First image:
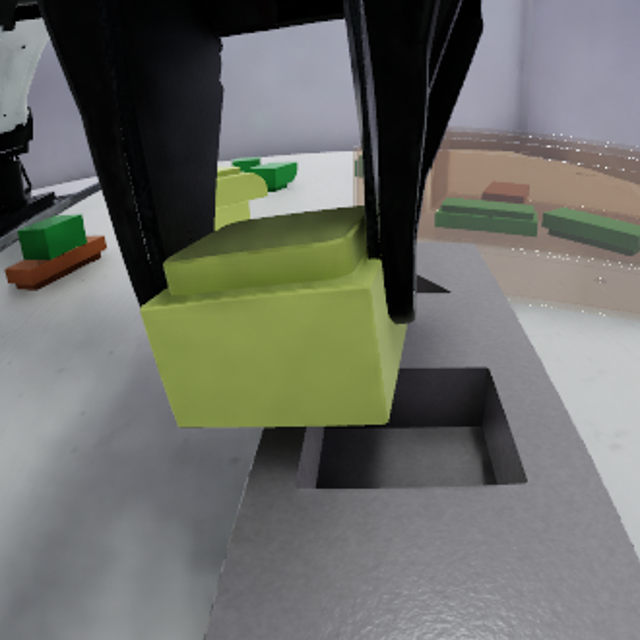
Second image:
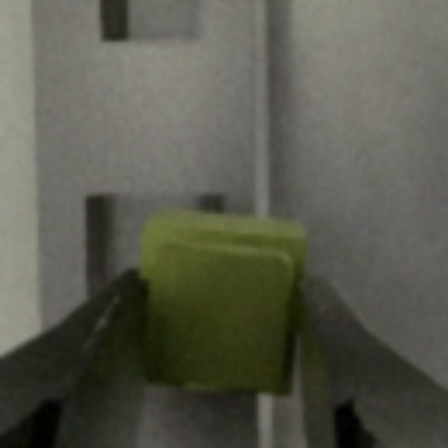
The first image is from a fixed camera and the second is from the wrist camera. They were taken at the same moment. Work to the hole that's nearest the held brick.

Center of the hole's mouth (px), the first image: (407, 418)
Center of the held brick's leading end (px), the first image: (302, 372)
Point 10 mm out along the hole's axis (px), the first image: (408, 365)
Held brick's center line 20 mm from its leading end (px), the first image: (279, 254)
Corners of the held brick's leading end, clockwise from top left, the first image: (248, 337), (407, 327), (388, 425), (176, 428)
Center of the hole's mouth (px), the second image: (154, 264)
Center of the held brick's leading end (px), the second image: (222, 285)
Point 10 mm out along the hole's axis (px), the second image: (143, 273)
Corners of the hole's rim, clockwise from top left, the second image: (84, 194), (223, 193), (225, 335), (87, 333)
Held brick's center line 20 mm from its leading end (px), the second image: (218, 313)
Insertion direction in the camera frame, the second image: [0.10, -0.03, 0.99]
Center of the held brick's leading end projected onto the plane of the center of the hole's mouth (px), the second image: (227, 278)
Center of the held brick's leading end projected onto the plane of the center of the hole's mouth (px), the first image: (306, 407)

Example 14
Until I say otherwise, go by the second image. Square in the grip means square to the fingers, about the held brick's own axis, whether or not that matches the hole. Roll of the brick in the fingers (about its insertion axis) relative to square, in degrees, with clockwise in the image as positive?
5.4°

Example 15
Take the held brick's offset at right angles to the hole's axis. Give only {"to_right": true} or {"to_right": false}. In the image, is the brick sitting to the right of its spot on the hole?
{"to_right": true}

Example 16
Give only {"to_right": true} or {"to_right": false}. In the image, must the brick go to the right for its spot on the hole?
{"to_right": false}

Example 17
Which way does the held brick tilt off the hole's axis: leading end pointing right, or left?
Left

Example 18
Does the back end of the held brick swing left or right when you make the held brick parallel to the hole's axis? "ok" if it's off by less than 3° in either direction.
Left

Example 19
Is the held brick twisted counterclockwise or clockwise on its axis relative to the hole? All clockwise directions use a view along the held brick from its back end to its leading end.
Clockwise

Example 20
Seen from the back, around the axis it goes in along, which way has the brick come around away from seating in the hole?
Clockwise

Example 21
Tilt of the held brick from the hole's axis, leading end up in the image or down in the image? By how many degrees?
Up, 2.6°

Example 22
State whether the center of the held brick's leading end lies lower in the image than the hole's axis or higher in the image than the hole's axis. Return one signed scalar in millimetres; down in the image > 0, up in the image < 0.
3.0

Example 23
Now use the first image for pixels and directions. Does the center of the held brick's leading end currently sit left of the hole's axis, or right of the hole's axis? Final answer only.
Left
